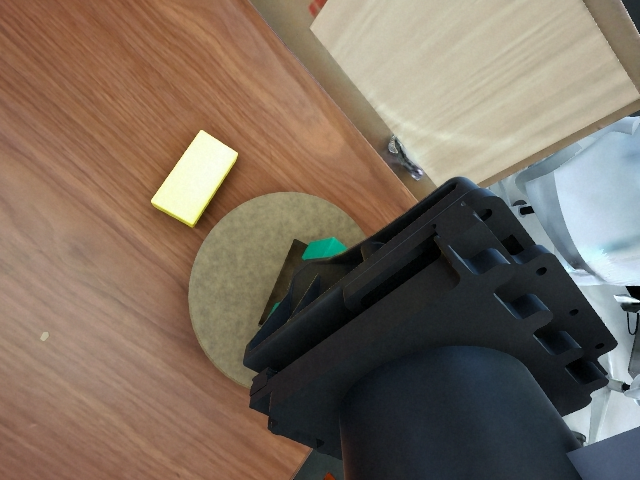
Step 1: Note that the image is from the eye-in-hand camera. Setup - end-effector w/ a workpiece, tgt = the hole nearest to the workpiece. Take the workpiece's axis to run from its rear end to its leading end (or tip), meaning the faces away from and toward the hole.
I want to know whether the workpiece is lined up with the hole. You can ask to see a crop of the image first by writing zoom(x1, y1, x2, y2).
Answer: zoom(210, 200, 380, 370)
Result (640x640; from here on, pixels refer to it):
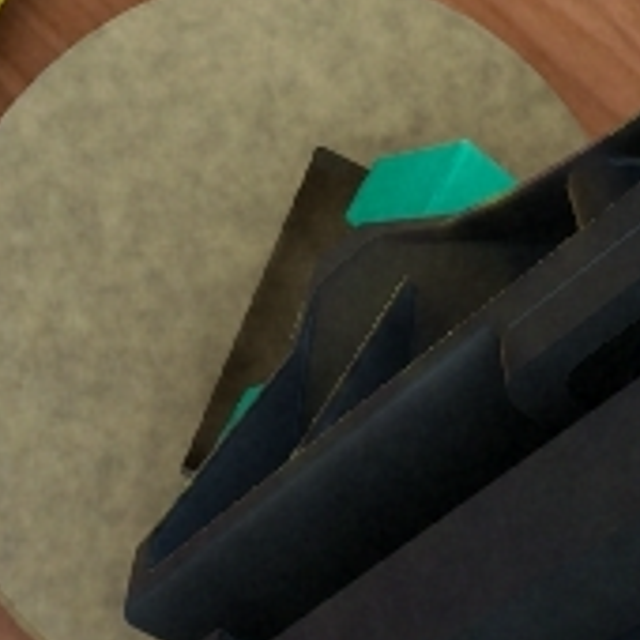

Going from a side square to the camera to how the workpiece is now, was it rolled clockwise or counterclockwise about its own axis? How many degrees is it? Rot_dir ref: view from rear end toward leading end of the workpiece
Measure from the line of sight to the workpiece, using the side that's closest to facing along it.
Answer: Clockwise, 25 deg

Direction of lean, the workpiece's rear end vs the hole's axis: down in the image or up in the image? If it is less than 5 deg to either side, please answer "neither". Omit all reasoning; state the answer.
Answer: neither

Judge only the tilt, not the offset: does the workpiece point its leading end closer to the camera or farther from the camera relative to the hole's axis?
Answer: Closer

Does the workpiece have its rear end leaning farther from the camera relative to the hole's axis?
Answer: Yes

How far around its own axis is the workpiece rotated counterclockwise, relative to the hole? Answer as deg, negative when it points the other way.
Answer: -9

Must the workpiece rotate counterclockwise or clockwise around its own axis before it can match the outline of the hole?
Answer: Counterclockwise

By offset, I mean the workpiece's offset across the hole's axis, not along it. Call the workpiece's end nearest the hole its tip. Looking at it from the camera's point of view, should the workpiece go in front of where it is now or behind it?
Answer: front

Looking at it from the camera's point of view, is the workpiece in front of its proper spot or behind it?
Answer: behind
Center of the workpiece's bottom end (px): (359, 342)
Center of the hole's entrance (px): (328, 336)
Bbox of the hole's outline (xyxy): [178, 144, 460, 533]
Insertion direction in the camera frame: [-0.39, 0.10, 0.92]
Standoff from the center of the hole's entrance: 7.2 mm
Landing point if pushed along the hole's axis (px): (345, 340)
